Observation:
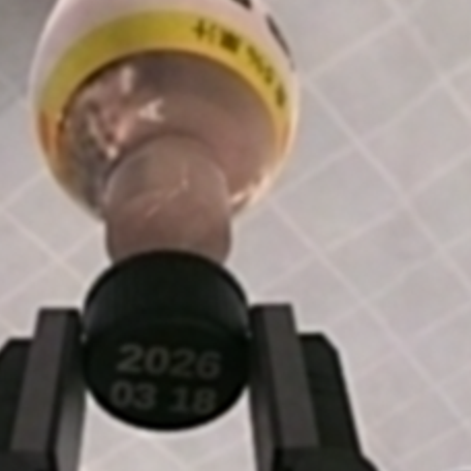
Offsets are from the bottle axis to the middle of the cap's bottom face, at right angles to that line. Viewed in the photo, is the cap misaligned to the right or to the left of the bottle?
Left

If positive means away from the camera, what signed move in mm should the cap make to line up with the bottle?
-3.2 mm

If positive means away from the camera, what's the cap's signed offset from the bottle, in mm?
+3.2 mm

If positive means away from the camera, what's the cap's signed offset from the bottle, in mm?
+3.2 mm
